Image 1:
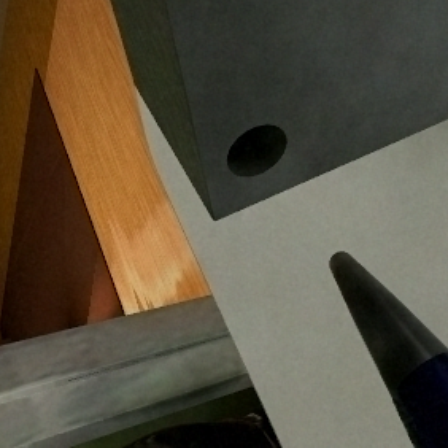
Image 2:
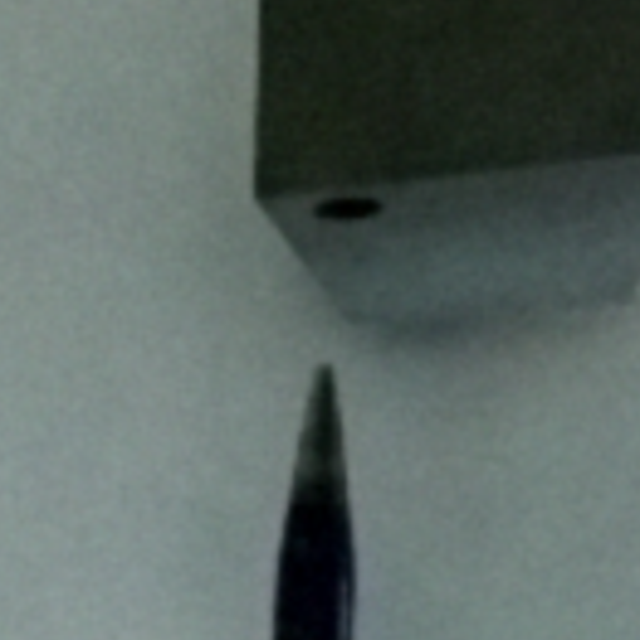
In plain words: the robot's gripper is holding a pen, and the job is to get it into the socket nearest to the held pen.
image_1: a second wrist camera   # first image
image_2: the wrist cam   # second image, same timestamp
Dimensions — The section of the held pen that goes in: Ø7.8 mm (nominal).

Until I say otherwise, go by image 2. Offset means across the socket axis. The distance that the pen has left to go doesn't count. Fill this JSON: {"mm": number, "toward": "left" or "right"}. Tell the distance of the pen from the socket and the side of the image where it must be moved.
{"mm": 2.2, "toward": "right"}

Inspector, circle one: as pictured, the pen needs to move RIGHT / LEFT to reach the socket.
Right

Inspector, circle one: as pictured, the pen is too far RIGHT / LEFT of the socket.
Left

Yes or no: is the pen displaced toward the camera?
No

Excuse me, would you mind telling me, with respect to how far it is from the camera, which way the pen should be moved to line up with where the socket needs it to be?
Nearer the camera
